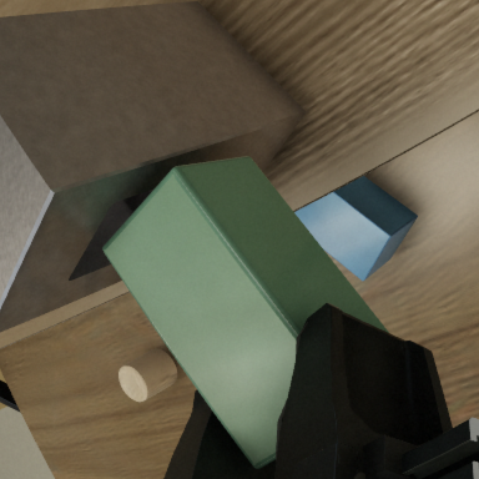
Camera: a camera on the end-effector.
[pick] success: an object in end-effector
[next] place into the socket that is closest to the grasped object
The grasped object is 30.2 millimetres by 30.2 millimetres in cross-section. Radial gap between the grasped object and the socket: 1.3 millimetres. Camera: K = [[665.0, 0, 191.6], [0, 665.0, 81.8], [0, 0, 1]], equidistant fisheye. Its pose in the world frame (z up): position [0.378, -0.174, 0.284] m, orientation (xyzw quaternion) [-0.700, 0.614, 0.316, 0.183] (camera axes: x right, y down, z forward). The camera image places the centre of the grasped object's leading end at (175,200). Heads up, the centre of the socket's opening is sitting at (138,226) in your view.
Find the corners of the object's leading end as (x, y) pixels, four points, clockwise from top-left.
(172,164), (249,153), (178,228), (97,248)

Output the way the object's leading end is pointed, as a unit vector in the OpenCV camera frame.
[-0.56, -0.71, 0.42]

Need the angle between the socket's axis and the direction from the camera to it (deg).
71.2

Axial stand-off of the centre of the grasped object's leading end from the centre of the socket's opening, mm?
4.0 mm

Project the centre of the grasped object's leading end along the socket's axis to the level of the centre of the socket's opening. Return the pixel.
(165,188)

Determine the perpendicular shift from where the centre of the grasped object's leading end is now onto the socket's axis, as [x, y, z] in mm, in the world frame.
[-12.5, 7.9, 1.0]

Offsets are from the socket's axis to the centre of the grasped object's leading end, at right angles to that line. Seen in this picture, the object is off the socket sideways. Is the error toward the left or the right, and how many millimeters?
Toward the right, 10.9 mm

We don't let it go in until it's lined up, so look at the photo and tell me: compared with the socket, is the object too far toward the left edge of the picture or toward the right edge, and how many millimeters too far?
Toward the right edge, 10.9 mm

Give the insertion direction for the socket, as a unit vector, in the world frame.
[0.53, 0.85, 0.00]

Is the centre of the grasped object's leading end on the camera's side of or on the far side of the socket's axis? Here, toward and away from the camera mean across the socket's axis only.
Camera's side

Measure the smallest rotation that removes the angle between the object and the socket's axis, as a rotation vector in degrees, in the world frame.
[1, -1, 3]

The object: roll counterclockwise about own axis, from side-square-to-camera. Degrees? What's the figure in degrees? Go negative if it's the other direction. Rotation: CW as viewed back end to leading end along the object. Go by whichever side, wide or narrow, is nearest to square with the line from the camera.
34.7

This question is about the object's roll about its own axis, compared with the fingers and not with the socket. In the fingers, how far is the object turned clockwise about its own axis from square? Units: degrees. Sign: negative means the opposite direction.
10.2

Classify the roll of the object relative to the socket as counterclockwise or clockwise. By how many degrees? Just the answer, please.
10.7° clockwise

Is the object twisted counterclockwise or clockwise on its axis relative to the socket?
Clockwise

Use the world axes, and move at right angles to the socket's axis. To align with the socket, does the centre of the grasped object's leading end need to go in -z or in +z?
+z

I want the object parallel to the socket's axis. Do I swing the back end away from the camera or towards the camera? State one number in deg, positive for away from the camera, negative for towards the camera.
-0.9

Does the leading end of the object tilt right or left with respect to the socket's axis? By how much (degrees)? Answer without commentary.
3.3° right

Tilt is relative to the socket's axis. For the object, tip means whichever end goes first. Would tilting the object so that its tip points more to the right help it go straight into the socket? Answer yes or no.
no

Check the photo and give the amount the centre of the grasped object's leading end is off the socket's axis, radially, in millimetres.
14.8
